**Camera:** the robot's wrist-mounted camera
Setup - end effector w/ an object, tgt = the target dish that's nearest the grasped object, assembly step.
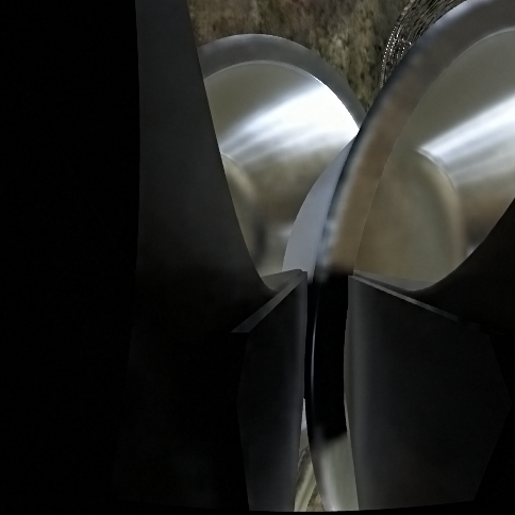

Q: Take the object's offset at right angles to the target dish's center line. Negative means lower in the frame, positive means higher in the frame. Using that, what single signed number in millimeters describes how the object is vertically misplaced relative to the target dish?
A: -1 mm

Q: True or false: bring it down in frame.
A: False

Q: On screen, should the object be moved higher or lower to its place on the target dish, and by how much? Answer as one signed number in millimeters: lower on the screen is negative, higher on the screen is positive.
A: +1 mm

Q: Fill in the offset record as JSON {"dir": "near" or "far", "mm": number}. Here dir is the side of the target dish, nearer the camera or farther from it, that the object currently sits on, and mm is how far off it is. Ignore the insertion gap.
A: {"dir": "near", "mm": 1}

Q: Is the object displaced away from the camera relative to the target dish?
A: No

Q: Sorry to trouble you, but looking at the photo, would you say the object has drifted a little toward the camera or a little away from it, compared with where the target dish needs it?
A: toward

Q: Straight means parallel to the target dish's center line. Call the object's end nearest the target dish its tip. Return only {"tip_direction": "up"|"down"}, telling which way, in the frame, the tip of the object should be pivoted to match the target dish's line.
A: {"tip_direction": "down"}

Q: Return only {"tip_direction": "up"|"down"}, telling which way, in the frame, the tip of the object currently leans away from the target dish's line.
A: {"tip_direction": "up"}

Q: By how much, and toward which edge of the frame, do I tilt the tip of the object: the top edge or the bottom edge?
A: 3.1° toward the bottom edge

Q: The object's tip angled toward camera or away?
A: away
